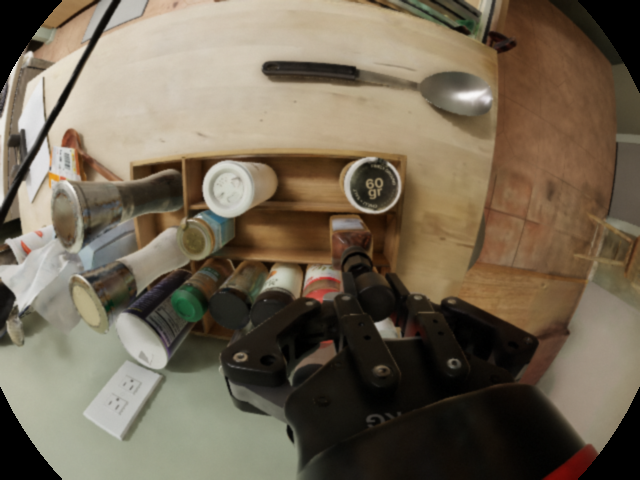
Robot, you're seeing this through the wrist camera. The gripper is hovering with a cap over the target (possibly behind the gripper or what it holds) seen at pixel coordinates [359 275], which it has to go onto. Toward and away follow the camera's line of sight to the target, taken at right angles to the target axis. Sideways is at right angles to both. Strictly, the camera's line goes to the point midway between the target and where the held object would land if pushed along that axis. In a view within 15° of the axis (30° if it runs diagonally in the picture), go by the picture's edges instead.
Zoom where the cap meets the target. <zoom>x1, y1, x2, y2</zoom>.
<zoom>320, 240, 420, 340</zoom>
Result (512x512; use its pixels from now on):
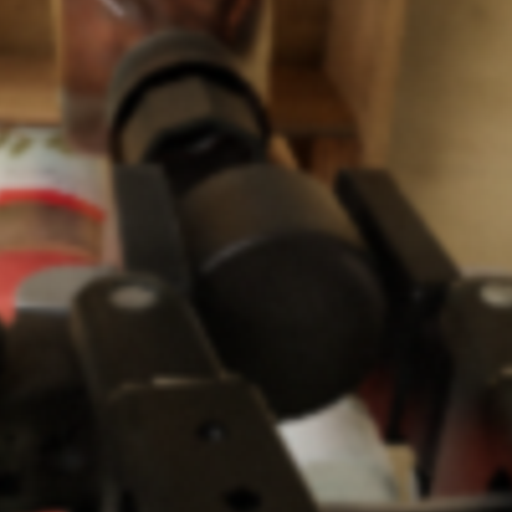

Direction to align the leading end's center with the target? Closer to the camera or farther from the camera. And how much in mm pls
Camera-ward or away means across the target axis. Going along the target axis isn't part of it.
closer, 2 mm

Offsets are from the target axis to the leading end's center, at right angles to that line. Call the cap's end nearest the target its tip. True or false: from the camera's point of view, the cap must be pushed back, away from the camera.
False

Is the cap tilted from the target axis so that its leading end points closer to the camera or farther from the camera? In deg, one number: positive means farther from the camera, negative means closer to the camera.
0

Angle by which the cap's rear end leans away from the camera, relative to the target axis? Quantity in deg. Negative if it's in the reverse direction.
0

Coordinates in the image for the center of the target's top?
(202, 182)

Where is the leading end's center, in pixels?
(253, 254)

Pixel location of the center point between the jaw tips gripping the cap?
(241, 233)

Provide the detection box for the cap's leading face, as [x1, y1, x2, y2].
[155, 163, 350, 339]

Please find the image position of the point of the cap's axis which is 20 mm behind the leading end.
(282, 333)

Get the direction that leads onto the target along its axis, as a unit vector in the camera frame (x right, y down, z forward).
[0.02, -0.28, 0.96]

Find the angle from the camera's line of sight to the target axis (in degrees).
26°

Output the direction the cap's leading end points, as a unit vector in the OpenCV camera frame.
[0.02, -0.27, 0.96]

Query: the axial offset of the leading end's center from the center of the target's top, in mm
21 mm

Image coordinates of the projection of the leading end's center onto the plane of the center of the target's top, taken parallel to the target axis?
(229, 185)

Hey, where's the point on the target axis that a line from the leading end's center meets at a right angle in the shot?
(223, 251)

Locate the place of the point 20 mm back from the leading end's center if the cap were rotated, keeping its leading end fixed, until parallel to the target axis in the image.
(281, 335)
